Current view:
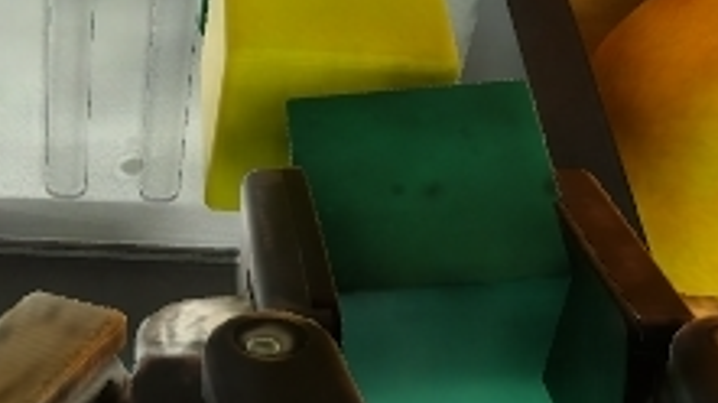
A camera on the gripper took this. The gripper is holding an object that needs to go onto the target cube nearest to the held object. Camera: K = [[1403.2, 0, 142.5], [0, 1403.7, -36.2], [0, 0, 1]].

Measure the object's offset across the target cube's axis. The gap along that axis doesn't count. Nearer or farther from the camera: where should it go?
nearer
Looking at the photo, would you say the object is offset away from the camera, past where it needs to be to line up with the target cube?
Yes
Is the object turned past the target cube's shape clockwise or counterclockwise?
counterclockwise
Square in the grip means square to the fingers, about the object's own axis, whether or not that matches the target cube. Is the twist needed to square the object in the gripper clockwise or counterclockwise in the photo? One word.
clockwise
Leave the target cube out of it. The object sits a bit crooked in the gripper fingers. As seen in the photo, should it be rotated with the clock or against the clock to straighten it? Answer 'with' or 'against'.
with
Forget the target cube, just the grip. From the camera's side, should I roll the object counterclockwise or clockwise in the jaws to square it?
clockwise
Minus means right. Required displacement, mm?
9.6 mm
